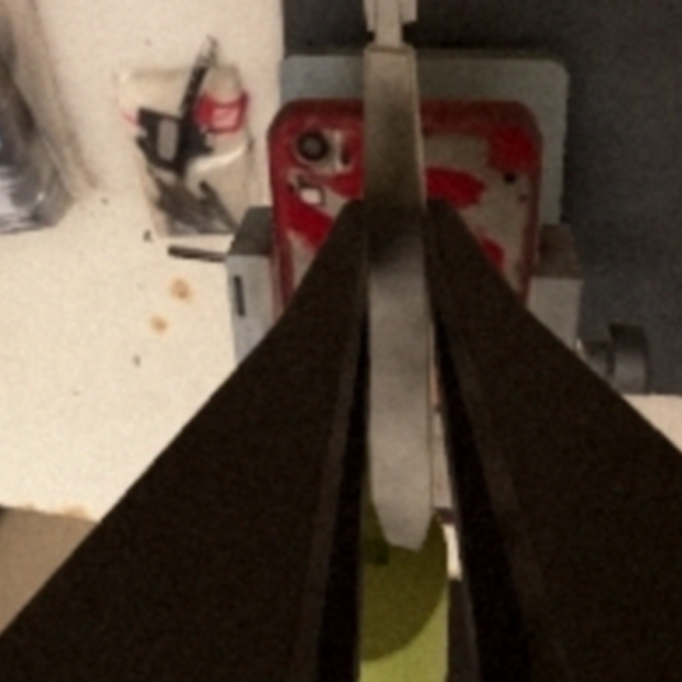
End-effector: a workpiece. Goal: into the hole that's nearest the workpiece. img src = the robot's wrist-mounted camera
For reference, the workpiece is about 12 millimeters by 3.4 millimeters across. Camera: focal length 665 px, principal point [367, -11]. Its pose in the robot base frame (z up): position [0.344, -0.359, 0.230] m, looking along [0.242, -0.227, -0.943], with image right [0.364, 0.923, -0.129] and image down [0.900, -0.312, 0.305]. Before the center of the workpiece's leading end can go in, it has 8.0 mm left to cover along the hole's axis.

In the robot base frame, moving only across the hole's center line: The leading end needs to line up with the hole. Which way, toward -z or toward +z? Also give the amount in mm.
-z, 2.4 mm
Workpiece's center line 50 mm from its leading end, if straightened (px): [403, 329]

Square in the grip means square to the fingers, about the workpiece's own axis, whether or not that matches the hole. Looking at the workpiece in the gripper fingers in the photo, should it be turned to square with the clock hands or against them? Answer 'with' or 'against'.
against
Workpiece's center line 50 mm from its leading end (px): [397, 325]

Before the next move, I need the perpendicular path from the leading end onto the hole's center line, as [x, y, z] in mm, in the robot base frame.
[-3.4, -9.1, -2.4]
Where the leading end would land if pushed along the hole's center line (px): [405, 569]
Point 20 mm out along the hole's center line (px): [354, 475]
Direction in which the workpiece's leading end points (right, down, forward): [0.04, 0.96, 0.29]

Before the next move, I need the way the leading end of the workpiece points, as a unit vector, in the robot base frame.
[0.95, -0.33, 0.02]

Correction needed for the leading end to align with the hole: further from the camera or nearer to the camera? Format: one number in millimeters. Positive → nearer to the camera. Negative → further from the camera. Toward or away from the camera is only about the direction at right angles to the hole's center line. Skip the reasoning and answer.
-3.7

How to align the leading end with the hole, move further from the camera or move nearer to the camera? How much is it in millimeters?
Further, 3.7 mm

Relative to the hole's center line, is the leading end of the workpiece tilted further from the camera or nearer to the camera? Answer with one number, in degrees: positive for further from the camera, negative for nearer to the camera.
-1
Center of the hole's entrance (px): [356, 549]

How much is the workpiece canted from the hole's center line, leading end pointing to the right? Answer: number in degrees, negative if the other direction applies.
+1

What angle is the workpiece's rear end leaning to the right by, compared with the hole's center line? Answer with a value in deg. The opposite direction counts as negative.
-1
